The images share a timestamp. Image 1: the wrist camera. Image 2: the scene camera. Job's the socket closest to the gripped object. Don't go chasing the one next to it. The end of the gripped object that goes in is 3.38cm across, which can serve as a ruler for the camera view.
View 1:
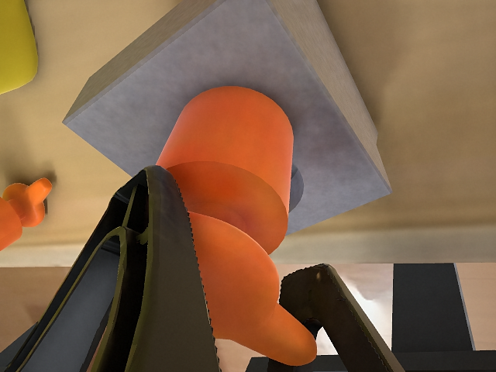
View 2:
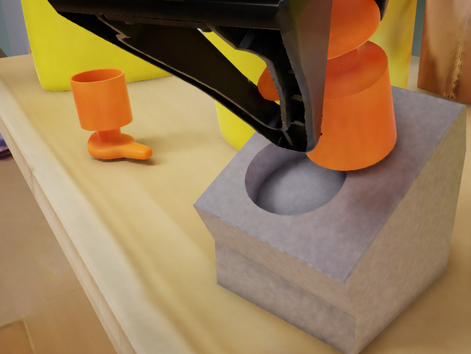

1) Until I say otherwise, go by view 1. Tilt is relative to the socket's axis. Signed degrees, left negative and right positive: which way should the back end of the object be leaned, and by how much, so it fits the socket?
+4°
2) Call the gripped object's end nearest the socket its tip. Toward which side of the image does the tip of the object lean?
Right
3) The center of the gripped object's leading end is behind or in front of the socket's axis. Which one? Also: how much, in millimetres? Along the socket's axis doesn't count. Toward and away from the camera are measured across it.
22 mm in front
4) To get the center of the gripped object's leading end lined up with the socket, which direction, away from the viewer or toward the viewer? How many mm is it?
22 mm away
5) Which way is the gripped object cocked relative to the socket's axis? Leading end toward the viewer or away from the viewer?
Away
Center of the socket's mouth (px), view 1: [246, 190]
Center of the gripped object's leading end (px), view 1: [234, 141]
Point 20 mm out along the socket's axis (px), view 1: [245, 240]
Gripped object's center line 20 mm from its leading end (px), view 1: [225, 186]
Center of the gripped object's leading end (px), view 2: [348, 137]
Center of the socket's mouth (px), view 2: [294, 172]
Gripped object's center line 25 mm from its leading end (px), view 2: [341, 80]
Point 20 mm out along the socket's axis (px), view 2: [281, 135]
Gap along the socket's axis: 2 mm
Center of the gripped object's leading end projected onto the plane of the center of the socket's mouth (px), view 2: [349, 141]
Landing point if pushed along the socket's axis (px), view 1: [234, 135]
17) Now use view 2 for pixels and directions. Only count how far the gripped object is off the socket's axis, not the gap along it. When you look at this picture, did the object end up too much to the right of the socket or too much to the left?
right
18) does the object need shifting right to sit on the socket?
no
